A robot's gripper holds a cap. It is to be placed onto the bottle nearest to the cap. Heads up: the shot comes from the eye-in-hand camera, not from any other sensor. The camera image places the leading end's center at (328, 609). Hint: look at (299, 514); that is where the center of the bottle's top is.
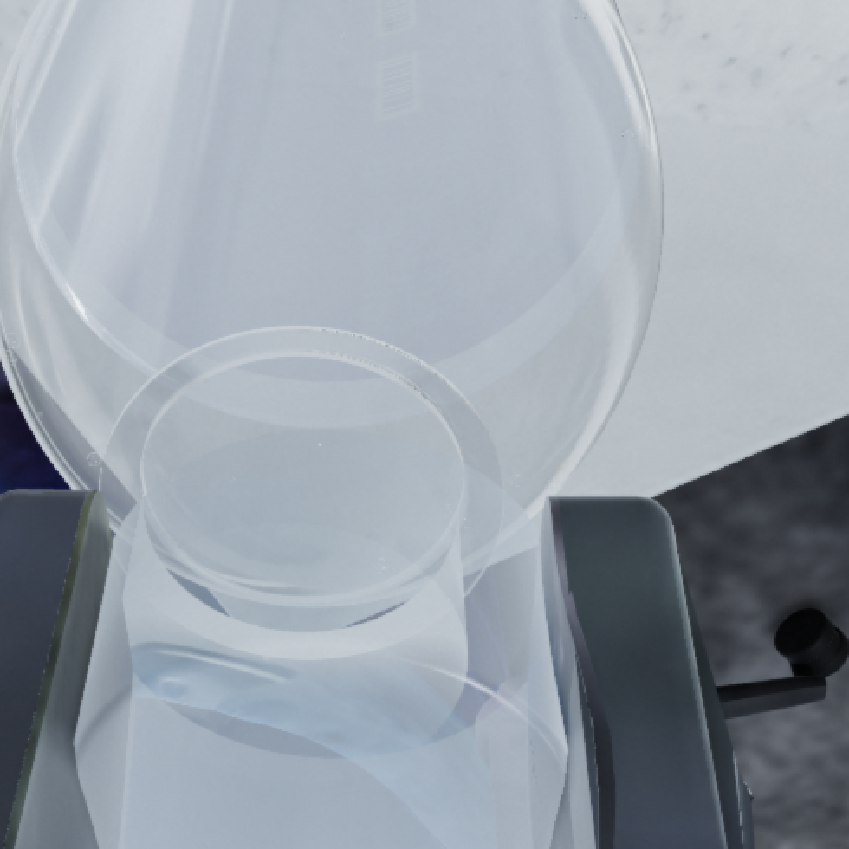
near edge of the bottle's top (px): (307, 338)
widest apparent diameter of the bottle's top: 405 px
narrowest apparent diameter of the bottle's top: 322 px
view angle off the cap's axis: 44°
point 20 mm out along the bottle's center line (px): (288, 686)

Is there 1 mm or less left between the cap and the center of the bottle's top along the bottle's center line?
no
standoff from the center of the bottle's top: 23.4 mm
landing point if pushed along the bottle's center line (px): (336, 410)
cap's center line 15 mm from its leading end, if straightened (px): (321, 780)
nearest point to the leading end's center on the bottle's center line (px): (286, 719)

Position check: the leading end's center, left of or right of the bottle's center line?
right

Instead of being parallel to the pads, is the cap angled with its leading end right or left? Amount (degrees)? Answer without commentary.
left, 1°

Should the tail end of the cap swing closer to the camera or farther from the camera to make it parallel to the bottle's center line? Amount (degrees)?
closer, 3°

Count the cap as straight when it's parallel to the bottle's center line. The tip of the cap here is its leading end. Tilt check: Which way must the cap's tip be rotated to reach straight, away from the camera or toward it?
The tip must be rotated 3° away from the camera.

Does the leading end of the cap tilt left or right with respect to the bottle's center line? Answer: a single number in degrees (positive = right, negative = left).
0

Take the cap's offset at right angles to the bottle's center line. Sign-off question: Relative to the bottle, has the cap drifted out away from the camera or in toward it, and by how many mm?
In toward the camera, 10.4 mm
